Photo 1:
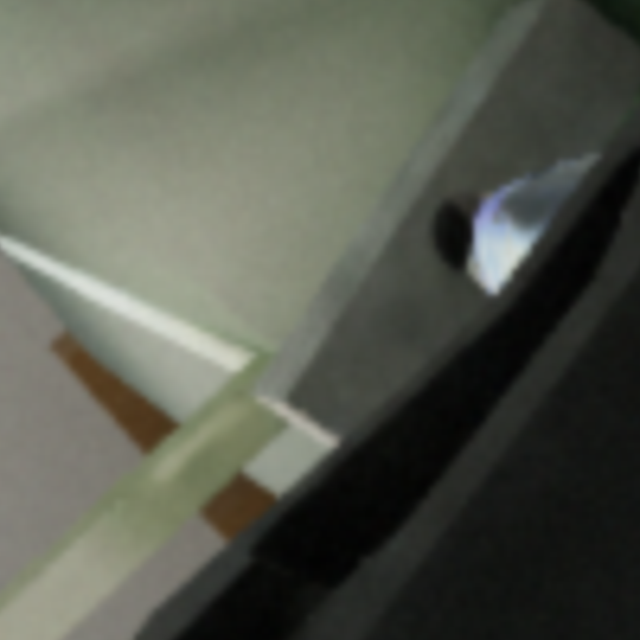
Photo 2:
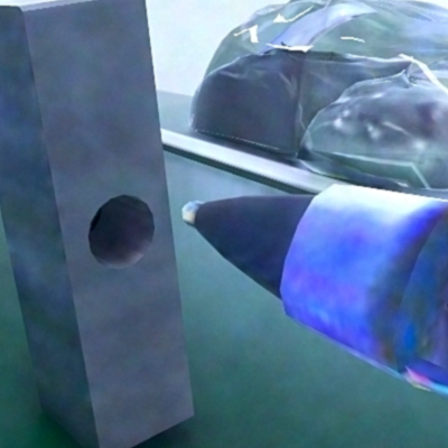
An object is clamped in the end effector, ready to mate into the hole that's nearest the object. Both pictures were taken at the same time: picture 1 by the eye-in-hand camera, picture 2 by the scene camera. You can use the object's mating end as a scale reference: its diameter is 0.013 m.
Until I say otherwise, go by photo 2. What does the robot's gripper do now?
Move the object 7.9 mm toward the bottom of the picture and 3.6 mm away from the viewer. Then slide it straight in.
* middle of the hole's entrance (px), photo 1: [472, 231]
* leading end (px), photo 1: [477, 262]
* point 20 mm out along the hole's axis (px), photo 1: [512, 225]
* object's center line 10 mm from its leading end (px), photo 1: [496, 260]
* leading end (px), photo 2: [187, 211]
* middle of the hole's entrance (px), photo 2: [122, 232]
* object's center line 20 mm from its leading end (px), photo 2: [270, 238]
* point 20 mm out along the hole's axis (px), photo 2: [183, 261]
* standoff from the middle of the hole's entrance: 20.3 mm
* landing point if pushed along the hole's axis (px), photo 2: [123, 187]
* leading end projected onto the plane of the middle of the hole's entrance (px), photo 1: [438, 266]
